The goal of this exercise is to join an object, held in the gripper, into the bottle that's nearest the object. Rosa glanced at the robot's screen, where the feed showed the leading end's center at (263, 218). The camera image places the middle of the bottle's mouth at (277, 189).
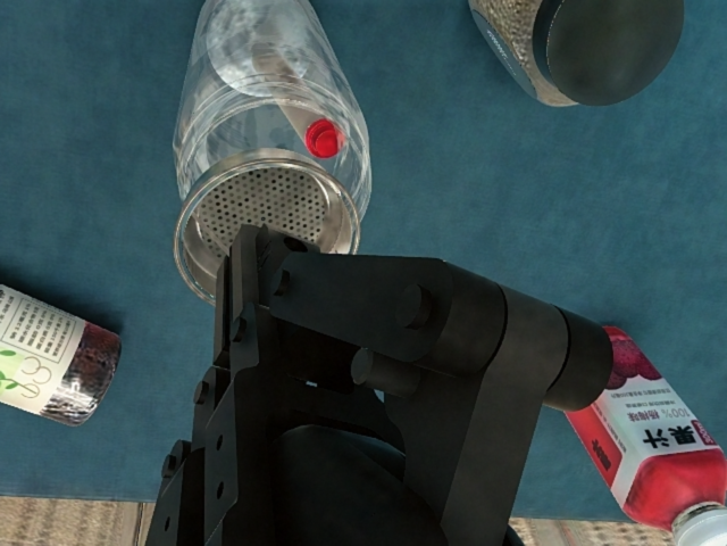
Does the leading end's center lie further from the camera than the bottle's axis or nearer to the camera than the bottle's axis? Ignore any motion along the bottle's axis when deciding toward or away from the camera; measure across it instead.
Further
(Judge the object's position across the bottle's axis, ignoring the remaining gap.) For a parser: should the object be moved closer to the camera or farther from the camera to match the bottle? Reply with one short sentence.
It should be moved closer to the camera.
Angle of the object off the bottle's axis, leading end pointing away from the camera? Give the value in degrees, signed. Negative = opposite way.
-4
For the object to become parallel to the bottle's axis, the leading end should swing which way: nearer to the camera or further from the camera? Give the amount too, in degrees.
Further, 4°
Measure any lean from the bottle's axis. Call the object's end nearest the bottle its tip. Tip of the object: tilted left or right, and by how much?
Left by 6°
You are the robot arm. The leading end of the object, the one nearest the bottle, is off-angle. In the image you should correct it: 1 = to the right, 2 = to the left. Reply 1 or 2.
1
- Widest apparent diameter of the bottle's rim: 175 px
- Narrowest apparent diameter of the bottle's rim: 157 px
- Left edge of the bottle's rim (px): (188, 196)
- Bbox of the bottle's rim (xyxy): [189, 104, 363, 262]
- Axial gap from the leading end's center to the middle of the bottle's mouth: 16 mm
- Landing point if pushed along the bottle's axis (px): (261, 193)
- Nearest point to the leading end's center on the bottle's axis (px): (280, 214)
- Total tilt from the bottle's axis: 7°
